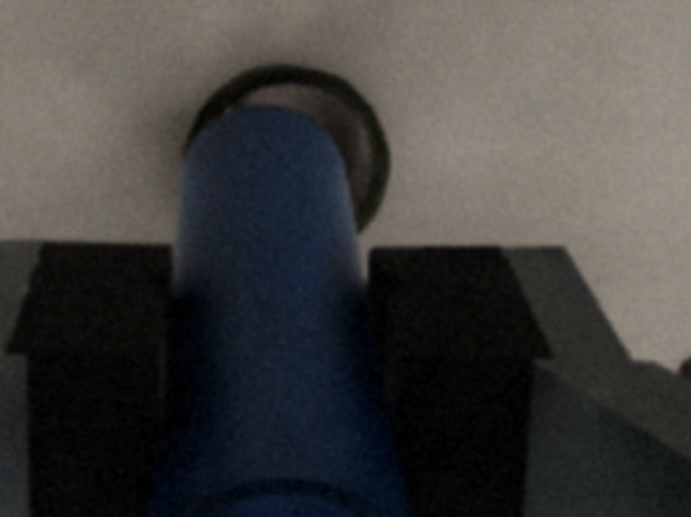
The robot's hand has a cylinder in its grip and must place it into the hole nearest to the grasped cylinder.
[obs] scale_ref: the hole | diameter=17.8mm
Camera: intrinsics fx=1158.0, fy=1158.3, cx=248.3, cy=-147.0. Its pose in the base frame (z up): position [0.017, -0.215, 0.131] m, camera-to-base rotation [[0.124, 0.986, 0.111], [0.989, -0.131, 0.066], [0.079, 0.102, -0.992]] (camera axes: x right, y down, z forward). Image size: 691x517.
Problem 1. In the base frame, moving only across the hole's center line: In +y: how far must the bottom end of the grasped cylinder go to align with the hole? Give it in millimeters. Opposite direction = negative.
3
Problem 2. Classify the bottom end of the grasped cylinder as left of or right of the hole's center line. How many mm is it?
Left, 3 mm
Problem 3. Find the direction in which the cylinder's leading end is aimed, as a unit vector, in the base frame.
[-0.11, 0.08, -0.99]
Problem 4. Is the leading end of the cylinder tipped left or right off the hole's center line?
Right
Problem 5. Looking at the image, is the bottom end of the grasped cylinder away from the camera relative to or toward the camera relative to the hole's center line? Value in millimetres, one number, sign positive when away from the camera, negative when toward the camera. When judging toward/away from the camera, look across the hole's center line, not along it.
-2
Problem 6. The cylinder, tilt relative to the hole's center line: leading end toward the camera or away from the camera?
Toward
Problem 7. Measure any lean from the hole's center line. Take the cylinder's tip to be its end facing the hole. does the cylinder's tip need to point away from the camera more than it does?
yes
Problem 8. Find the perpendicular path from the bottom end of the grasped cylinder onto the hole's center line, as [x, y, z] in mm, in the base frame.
[2.1, 2.9, 0.0]
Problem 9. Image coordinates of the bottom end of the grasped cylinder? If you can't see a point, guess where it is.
[262, 177]
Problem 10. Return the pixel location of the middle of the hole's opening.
[287, 168]
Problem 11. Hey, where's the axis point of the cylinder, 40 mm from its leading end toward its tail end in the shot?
[277, 486]
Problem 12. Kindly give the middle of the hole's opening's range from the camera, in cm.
12.4 cm
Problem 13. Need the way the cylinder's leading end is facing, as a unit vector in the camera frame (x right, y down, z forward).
[-0.01, -0.22, 0.98]
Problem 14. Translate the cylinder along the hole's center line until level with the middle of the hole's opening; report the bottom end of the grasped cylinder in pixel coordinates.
[256, 152]
